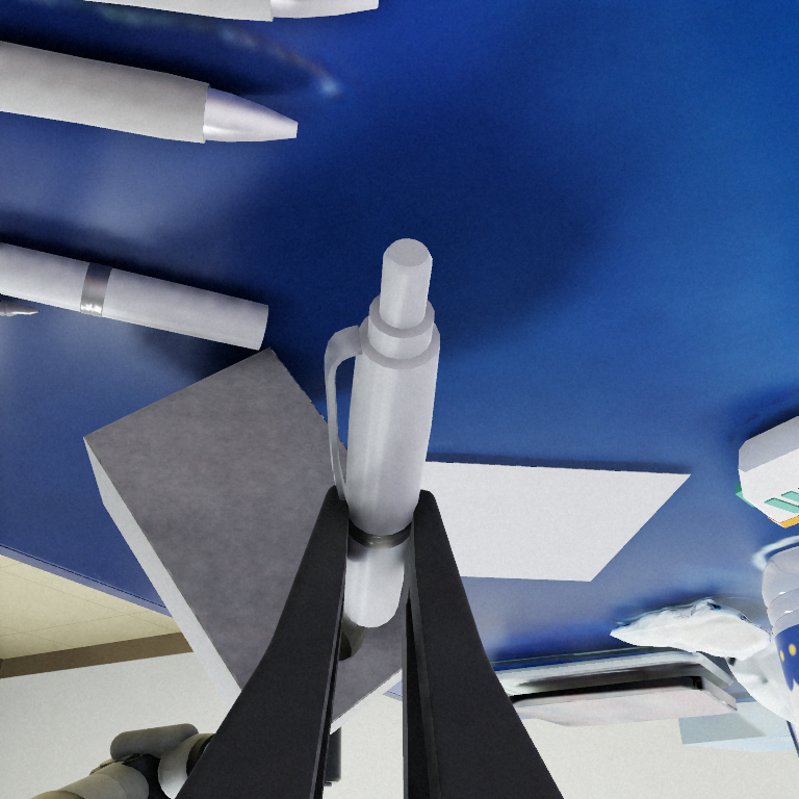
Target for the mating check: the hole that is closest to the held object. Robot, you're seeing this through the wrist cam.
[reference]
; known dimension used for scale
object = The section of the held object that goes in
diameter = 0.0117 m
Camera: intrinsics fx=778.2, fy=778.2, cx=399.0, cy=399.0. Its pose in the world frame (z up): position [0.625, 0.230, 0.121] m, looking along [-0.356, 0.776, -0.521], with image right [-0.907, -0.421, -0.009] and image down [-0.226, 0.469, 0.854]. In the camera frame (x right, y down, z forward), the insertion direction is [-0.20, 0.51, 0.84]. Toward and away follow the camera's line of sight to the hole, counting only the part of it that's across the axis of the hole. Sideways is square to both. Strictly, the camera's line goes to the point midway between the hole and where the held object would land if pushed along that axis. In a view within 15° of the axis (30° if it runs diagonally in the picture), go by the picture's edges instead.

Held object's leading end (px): (370, 600)
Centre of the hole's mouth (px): (333, 626)
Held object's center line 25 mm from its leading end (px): (375, 547)
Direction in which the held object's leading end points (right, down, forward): [-0.06, 0.58, 0.81]
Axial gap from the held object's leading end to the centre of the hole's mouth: 21 mm

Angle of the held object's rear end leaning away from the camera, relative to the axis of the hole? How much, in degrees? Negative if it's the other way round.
0.6

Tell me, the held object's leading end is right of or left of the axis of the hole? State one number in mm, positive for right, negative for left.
4

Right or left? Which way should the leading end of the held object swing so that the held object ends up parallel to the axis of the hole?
Left

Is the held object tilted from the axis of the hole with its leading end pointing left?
No

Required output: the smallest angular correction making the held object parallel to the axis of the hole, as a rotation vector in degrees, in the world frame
[-4, -1, -8]

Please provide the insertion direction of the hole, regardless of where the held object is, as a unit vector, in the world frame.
[-0.23, 0.97, 0.00]

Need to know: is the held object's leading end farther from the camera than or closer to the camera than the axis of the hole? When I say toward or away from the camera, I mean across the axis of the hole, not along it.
Farther

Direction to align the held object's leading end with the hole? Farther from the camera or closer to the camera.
Closer

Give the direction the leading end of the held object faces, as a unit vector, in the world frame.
[-0.36, 0.93, 0.08]

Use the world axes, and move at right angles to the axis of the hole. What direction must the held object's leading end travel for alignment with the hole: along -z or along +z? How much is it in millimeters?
0 mm
